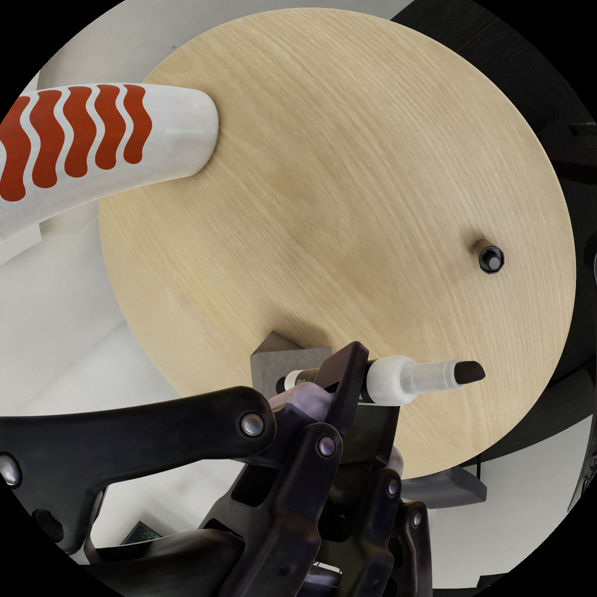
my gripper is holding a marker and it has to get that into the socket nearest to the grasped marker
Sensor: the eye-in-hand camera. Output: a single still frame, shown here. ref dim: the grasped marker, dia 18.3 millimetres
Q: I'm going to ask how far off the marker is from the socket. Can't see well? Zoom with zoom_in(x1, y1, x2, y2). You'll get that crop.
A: zoom_in(230, 340, 330, 440)
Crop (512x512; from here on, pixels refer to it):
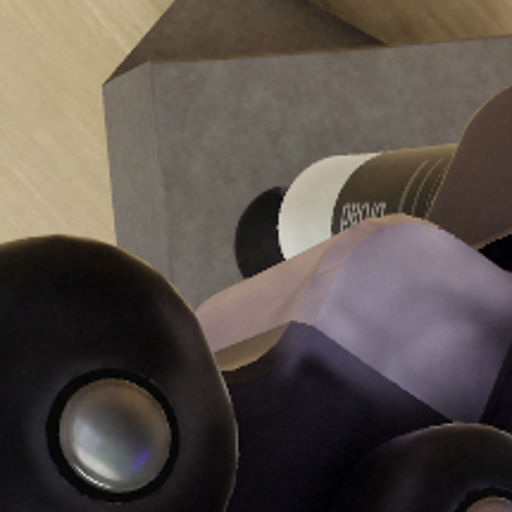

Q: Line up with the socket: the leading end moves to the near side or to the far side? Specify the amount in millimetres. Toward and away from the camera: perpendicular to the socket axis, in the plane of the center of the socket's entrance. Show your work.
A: Leading end at (346, 227), socket at (294, 245)
Gap along the axis ≈ 38.4 mm
Pushed straight in, it lands at (256, 224)
Its miss has a component of 39.6 px to the near side
Scale that way ≈ 6.17 px/mm
Offset = 39.6 / 6.17 = 6.4 mm
Answer: Far side, 6.4 mm

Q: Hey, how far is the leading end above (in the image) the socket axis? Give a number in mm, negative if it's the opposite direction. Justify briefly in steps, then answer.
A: Leading end at (346, 227), socket at (294, 245)
Gap along the axis ≈ 38.4 mm
Pushed straight in, it lands at (256, 224)
Its miss has a component of 18.1 px toward the top of the picture
Scale that way ≈ 6.37 px/mm
Offset = 18.1 / 6.37 = 2.8 mm
Answer: 2.8

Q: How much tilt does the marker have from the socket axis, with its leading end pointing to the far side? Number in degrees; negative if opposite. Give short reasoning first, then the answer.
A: Leading end at (346, 227)
10 mm back along its center line: (377, 227)
If it were straight, that would be at (377, 227)
The difference has a component of 0.5 px to the far side
At about 7.89 px/mm, that's 0.5 / 7.89 = 0.1 mm
Its tail end leans asin(0.1 / 10) = 1° that way, so its leading end points to the near side
Answer: -1

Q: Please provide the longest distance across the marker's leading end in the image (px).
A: 144 px

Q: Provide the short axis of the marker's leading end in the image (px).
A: 135 px

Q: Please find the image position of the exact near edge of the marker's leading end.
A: (276, 223)

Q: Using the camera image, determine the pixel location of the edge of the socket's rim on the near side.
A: (234, 241)
